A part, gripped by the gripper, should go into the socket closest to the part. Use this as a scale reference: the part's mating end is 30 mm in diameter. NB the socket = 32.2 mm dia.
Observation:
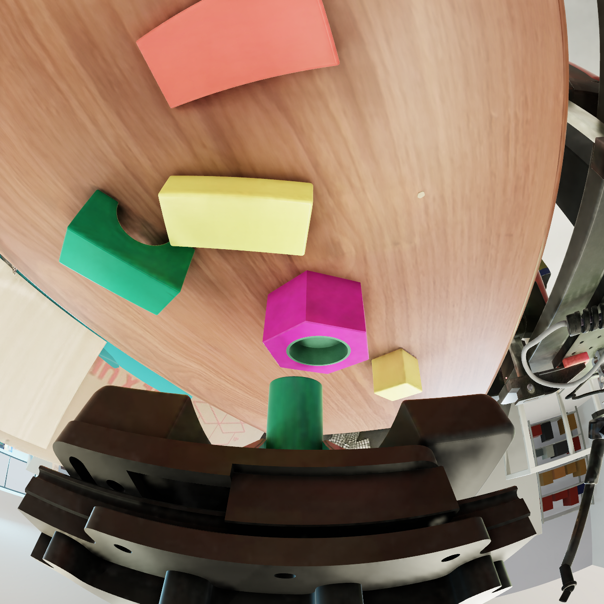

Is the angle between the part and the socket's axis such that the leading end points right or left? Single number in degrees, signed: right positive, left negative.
0
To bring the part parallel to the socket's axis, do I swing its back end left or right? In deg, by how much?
0°
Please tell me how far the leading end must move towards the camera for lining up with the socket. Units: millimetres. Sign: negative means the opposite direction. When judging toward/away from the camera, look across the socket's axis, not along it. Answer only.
14.1
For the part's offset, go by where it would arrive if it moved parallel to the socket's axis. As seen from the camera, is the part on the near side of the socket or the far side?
far
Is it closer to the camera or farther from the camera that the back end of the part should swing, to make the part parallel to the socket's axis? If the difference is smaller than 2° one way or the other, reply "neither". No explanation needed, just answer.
neither
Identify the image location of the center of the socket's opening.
(318, 352)
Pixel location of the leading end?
(295, 385)
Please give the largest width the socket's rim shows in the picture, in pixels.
59 px
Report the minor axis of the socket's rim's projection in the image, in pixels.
27 px
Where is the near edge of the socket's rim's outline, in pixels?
(319, 337)
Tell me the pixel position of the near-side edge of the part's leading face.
(295, 375)
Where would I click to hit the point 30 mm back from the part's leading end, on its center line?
(294, 437)
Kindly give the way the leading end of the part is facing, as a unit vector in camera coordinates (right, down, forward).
[0.02, -0.81, 0.59]
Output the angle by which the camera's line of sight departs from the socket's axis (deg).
63°
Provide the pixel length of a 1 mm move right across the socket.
1.8
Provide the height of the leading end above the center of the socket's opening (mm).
14.2 mm
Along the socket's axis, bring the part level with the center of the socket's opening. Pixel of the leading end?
(296, 363)
